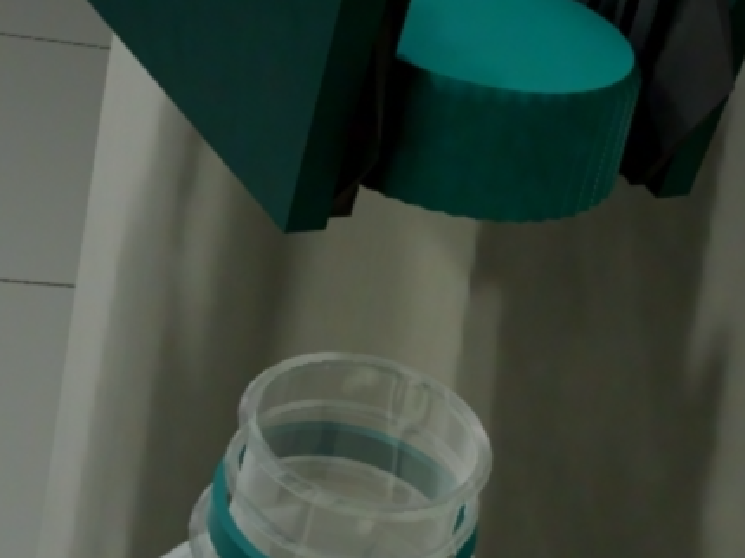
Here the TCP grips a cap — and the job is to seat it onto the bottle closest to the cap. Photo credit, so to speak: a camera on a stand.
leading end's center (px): x=454, y=139
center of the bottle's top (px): x=369, y=426
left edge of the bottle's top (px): x=242, y=391
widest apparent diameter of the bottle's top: 261 px
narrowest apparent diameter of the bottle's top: 154 px
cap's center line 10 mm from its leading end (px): x=475, y=42
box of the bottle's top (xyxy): [240, 349, 494, 511]
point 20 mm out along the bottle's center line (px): x=412, y=273
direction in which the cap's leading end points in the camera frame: [-0.23, 0.81, 0.54]
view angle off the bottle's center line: 53.4°
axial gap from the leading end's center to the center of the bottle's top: 0.0359 m
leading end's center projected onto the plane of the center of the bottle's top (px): x=372, y=429
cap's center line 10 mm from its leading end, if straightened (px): x=480, y=45

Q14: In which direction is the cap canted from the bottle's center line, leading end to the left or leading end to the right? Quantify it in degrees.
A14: right, 2.8°

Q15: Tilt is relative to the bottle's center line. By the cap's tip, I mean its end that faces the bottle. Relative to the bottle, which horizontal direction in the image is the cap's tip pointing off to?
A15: Right

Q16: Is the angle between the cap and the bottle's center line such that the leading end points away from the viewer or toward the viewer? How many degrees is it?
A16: toward, 2.9°

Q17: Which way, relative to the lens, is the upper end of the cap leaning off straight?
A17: Away from the lens
